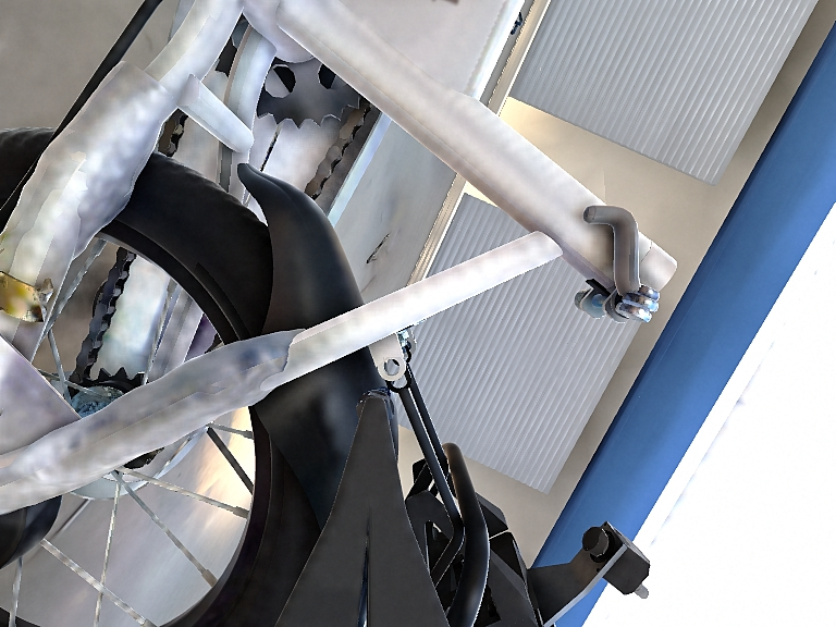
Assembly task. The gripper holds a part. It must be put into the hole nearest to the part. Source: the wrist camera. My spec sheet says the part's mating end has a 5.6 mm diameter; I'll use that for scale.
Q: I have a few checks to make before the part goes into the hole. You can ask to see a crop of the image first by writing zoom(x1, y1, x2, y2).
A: zoom(340, 330, 450, 440)
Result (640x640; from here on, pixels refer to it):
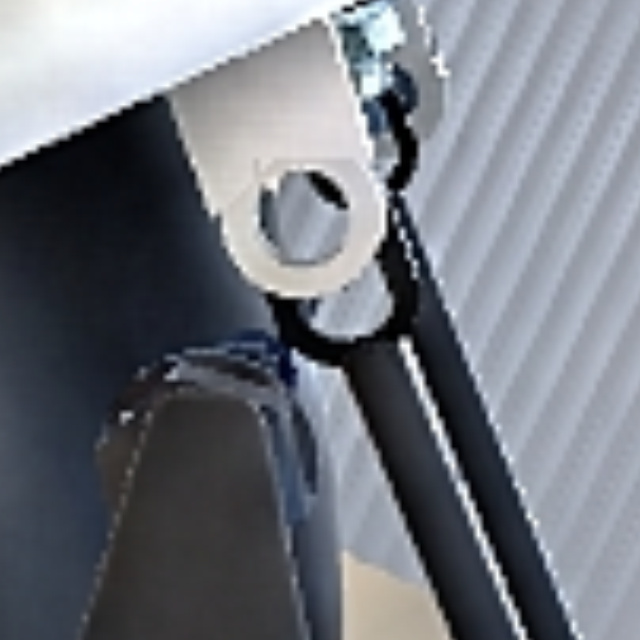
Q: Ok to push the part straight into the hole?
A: No. Shift the part 4 mm up in the image. Then push it straight in.
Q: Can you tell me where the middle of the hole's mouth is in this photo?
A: (301, 218)
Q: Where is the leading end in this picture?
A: (251, 375)
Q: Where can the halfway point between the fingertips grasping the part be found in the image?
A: (204, 435)
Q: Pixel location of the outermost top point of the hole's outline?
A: (301, 170)
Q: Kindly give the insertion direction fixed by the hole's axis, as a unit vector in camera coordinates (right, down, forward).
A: [0.04, -0.07, 1.00]
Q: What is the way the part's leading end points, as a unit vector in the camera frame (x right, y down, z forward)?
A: [0.04, -0.05, 1.00]
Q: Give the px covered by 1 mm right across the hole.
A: 13.4
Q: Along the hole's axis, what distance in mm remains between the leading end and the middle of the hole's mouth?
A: Unclear when looking along the axis: roughly 18 to 35 mm. A side view would settle it.
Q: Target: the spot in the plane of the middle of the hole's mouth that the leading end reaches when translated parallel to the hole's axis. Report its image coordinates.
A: (299, 273)
